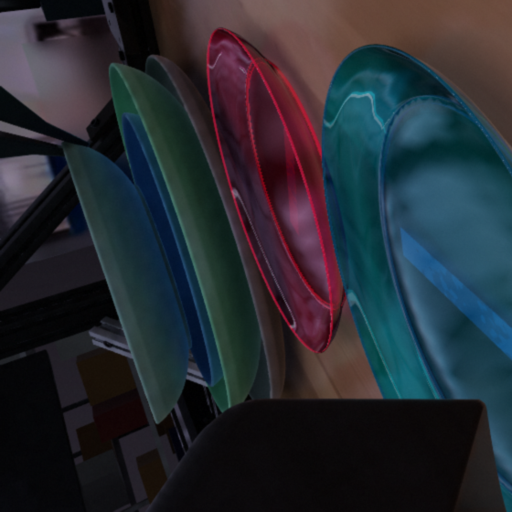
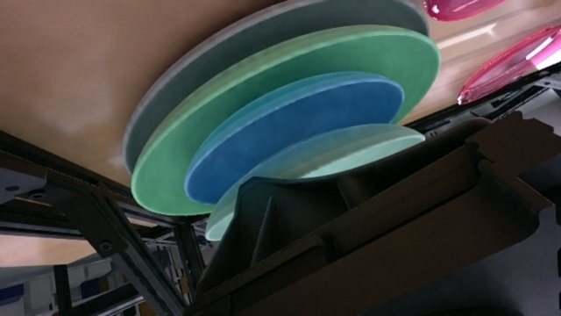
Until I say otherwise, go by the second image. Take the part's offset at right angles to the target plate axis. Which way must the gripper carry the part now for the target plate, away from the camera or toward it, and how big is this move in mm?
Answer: Toward the camera, 11.9 mm.
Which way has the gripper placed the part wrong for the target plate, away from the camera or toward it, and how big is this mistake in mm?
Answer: Away from the camera, 11.9 mm.
